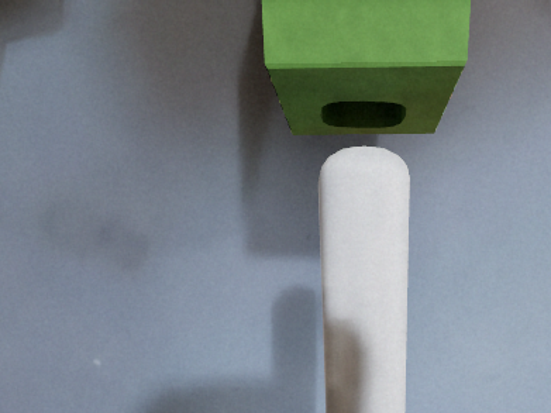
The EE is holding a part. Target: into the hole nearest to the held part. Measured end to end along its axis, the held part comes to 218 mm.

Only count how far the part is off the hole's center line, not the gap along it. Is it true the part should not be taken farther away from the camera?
No
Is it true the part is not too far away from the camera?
Yes
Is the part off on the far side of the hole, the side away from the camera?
No
